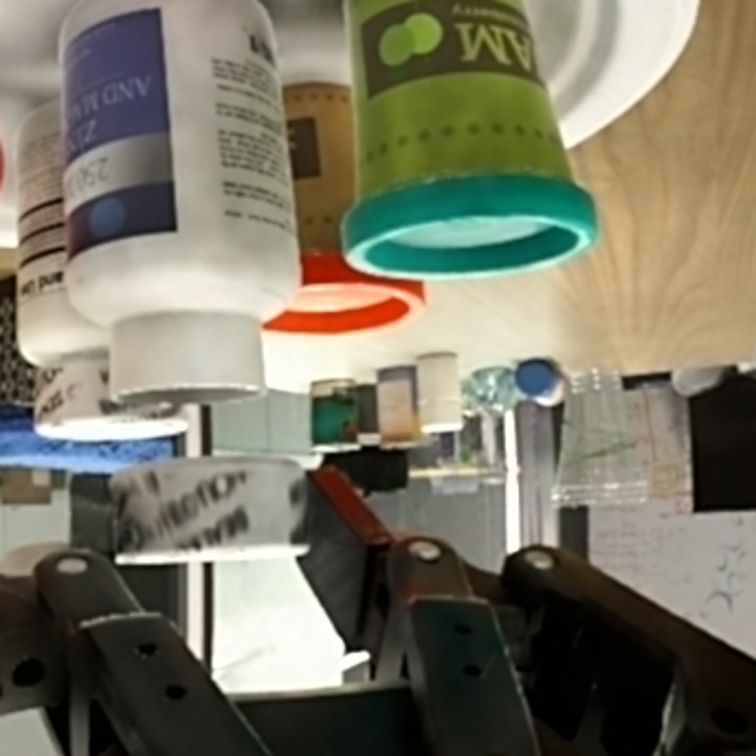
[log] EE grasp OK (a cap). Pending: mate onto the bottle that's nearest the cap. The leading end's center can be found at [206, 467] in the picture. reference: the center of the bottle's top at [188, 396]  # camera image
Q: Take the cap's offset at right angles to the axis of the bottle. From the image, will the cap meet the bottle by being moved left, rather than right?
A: Yes
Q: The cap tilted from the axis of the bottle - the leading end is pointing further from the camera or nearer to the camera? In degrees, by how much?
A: 5° further
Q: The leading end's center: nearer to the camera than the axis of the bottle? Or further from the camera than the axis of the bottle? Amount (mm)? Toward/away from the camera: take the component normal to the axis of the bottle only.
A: Hard to tell from this view: probably between 2 mm nearer and 14 mm further. I'd look again from closer, or from another side.
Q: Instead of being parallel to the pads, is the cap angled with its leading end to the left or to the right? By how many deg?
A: 0°
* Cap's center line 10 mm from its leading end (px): [209, 518]
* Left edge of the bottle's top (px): [108, 399]
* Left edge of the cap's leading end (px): [110, 472]
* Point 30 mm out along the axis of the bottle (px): [192, 552]
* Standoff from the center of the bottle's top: 14 mm
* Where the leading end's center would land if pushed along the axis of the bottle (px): [204, 398]
